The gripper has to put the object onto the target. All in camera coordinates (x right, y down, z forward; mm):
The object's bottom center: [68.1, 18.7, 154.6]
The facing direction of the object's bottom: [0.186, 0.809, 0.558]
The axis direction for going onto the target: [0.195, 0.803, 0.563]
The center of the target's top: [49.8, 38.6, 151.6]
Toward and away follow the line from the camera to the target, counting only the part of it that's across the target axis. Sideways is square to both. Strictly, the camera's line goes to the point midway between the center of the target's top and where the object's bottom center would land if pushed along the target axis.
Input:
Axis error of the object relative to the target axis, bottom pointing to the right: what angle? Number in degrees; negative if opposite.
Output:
0
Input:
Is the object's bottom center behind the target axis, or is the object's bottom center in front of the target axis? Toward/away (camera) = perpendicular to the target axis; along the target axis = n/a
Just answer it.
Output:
Behind
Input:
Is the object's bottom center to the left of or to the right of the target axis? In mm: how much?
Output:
15.4 mm right
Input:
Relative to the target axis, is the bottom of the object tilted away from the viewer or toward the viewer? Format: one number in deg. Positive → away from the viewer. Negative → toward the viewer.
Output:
-1
